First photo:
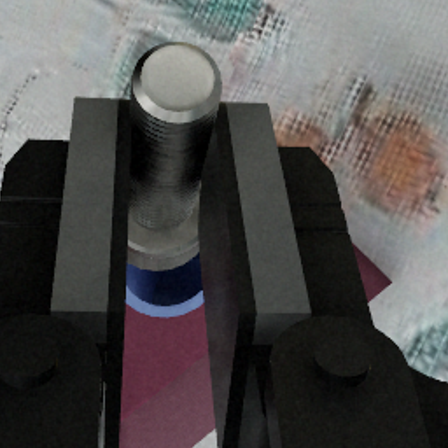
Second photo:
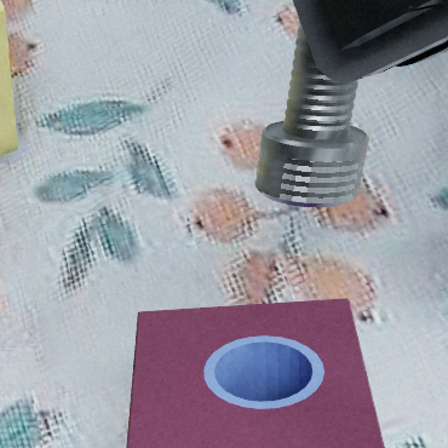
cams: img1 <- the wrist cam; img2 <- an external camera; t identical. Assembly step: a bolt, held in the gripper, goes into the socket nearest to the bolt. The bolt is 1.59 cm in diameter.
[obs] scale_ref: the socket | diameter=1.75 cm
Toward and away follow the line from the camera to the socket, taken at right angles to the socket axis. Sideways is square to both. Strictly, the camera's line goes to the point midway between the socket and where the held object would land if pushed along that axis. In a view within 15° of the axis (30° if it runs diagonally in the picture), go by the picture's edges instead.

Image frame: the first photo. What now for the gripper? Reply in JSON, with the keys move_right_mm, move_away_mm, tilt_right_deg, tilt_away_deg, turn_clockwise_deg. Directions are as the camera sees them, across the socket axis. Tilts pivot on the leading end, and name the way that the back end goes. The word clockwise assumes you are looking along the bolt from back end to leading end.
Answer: {"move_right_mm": -1.7, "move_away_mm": 7.2, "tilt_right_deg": -11, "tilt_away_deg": 8, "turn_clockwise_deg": 0}
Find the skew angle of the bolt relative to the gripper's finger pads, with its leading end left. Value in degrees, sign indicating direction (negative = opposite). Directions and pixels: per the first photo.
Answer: -0.3
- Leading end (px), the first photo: [156, 219]
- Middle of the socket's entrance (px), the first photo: [167, 258]
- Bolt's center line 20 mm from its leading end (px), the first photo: [163, 173]
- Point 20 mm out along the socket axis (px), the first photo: [145, 222]
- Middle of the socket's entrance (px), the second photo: [262, 370]
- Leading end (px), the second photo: [305, 193]
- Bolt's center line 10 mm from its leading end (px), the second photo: [315, 131]
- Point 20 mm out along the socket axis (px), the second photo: [260, 281]
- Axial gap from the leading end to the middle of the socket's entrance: 36.1 mm
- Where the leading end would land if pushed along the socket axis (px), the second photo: [303, 365]
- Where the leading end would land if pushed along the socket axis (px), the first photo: [195, 286]
